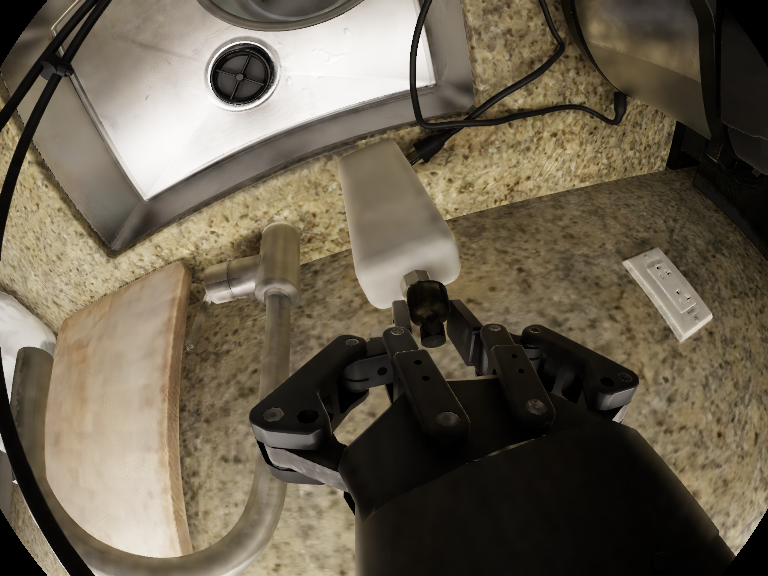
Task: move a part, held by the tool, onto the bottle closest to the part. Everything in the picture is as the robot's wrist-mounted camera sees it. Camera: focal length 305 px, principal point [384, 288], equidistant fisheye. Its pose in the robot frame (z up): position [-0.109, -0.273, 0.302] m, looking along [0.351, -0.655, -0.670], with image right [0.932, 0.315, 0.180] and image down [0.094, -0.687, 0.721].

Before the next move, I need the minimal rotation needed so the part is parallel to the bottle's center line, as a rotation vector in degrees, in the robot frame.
[-9, 5, 0]
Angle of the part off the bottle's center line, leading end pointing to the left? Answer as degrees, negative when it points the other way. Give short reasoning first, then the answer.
Leading end at [426, 293]
30 mm back along its center line: [433, 341]
If it were straight, that would be at [442, 337]
The difference has a component of 9.5 px to the left
At about 1.96 px/mm, that's 9.5 / 1.96 = 4.8 mm
Its back end leans asin(4.8 / 30) = 9° that way, so its leading end points to the right
Final answer: -9
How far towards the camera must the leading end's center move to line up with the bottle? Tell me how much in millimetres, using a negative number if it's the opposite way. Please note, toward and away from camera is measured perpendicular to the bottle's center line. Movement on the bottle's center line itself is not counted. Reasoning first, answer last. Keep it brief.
Leading end at [426, 293], bottle at [418, 292]
Gap along the axis ≈ 6.2 mm
Pushed straight on, it lands at [423, 285]
Its miss has a component of 4.3 px nearer to the camera
Scale that way ≈ 1.1 px/mm
Offset = 4.3 / 1.1 = 3.9 mm
Final answer: -3.9
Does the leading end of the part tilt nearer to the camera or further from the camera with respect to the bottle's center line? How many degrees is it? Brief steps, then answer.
Leading end at [426, 293]
30 mm back along its center line: [433, 341]
If it were straight, that would be at [442, 337]
The difference has a component of 2.2 px further from the camera
At about 0.97 px/mm, that's 2.2 / 0.97 = 2.3 mm
Its back end leans asin(2.3 / 30) = 4° that way, so its leading end points nearer to the camera
Final answer: 4° nearer
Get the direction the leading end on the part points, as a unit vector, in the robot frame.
[0.08, 0.16, -0.98]
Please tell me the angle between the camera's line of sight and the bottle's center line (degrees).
51
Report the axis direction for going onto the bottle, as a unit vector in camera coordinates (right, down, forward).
[-0.18, -0.72, 0.67]
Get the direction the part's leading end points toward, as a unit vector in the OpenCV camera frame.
[-0.05, -0.81, 0.58]
